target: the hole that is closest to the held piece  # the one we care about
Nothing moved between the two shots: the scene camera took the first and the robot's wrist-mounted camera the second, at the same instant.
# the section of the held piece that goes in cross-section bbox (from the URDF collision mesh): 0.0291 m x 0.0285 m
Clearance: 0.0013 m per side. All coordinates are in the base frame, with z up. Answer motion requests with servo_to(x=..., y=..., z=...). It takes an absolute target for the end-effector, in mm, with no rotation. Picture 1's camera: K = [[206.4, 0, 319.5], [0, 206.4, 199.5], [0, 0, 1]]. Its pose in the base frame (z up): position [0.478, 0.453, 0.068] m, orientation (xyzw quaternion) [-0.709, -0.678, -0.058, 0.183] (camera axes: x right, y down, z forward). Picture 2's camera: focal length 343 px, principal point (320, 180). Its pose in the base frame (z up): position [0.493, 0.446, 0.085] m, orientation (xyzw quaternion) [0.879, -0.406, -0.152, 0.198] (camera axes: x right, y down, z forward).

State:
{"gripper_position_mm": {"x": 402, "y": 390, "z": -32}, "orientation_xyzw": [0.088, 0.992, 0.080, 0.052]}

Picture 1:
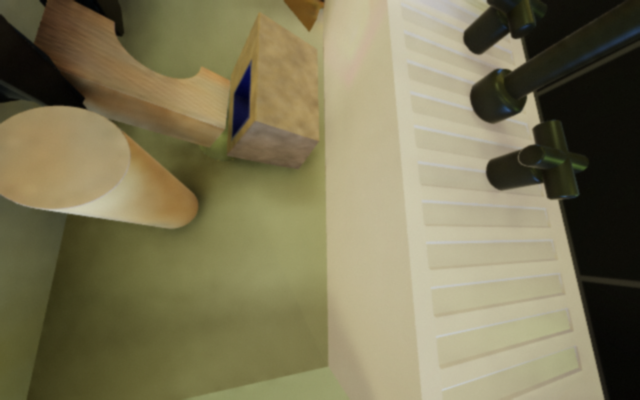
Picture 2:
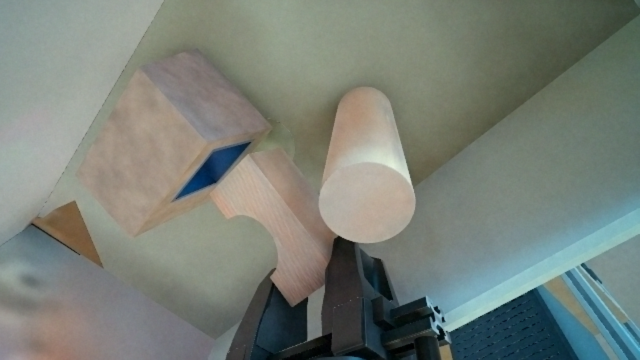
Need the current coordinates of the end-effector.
{"x": 402, "y": 390, "z": -32}
